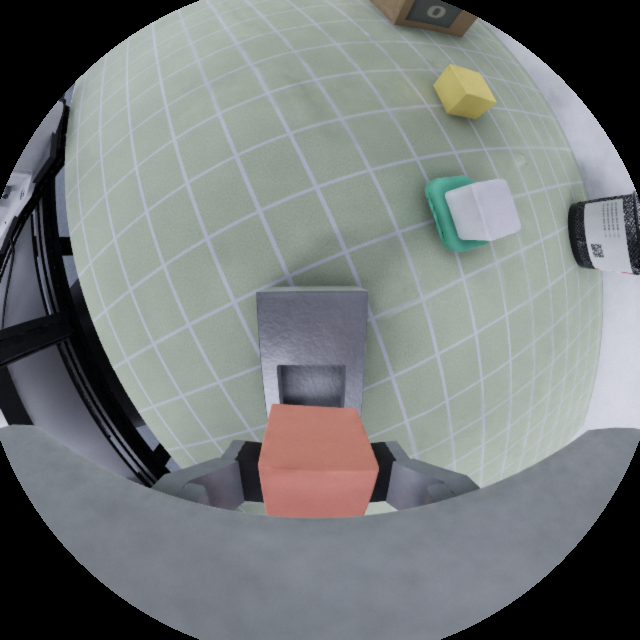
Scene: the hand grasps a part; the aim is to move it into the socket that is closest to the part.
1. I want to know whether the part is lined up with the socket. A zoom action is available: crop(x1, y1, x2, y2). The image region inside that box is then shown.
crop(170, 310, 390, 530)
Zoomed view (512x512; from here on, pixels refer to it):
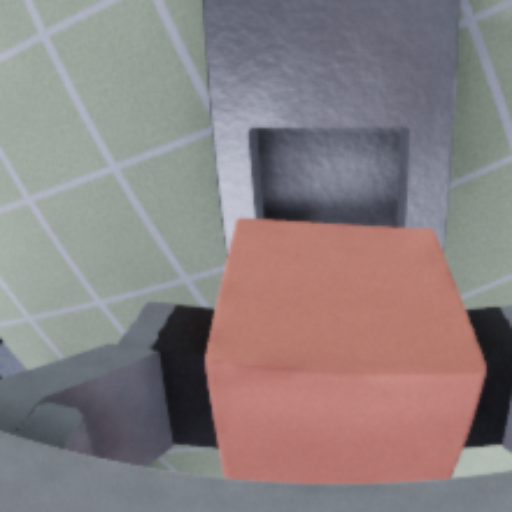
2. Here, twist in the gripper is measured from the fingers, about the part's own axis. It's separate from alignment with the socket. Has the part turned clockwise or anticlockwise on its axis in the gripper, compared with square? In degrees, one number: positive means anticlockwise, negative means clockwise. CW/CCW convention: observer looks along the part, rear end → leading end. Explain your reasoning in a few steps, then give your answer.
Across its leading end, its midline runs from [238, 295] to [424, 301]
Square in the fingers, that would run from [239, 297] to [424, 298]
So it's rolled about 2° clockwise
Final answer: -2
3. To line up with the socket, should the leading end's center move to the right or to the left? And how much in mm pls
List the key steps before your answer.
Leading end at [331, 300], socket at [330, 199]
Gap along the axis ≈ 35.2 mm
Pushed straight in, it lands at [329, 206]
Its miss has a component of 1.1 px to the left
Scale that way ≈ 4.18 px/mm
Offset = 1.1 / 4.18 = 0.3 mm
Final answer: 0.3 mm right
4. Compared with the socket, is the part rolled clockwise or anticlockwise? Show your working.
Across its leading end, its midline runs from [238, 295] to [424, 301]
Matched to the socket, that would run from [239, 299] to [424, 296]
So it's rolled about 4° clockwise
Final answer: clockwise
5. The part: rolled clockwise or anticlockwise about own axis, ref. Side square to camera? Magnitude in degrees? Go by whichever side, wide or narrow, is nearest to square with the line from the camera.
3 degrees clockwise
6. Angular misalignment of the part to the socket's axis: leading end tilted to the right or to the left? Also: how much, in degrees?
1 degree right
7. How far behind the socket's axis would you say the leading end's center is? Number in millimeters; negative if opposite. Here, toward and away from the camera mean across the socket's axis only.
2.0
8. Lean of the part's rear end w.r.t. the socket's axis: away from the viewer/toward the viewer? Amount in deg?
1 degree toward
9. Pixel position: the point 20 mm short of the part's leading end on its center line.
[333, 378]
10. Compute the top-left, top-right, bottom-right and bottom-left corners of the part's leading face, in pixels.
[235, 216], [436, 224], [412, 363], [242, 358]
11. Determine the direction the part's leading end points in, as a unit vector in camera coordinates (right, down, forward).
[-0.03, -0.20, 0.98]
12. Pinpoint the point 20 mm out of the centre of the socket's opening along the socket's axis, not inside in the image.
[331, 246]
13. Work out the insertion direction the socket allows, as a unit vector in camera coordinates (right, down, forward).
[-0.04, -0.21, 0.98]
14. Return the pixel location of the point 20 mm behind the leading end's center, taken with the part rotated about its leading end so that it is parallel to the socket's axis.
[334, 379]
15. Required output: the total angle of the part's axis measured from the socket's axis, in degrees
1
